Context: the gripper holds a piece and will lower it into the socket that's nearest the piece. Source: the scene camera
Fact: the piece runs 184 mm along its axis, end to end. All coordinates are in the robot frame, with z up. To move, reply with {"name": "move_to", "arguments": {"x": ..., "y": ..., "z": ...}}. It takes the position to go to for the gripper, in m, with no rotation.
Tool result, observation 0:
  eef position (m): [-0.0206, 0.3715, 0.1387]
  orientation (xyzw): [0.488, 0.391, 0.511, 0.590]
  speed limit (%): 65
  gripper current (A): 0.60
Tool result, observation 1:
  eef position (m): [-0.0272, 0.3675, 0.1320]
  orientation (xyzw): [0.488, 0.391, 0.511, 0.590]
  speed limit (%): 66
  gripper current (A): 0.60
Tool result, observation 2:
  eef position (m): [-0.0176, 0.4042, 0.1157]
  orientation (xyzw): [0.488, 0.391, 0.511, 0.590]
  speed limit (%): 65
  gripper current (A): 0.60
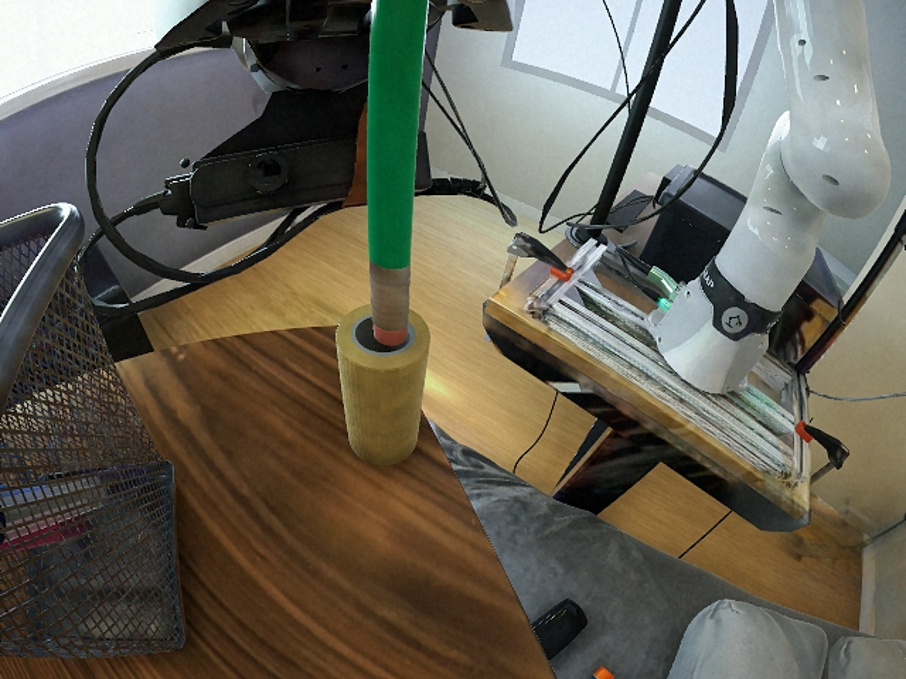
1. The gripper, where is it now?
[-0.0176, 0.4042, 0.1157]
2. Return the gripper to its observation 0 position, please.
{"name": "move_to", "arguments": {"x": -0.0206, "y": 0.3715, "z": 0.1387}}
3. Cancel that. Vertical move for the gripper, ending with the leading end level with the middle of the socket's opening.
{"name": "move_to", "arguments": {"x": -0.0176, "y": 0.4042, "z": 0.1146}}
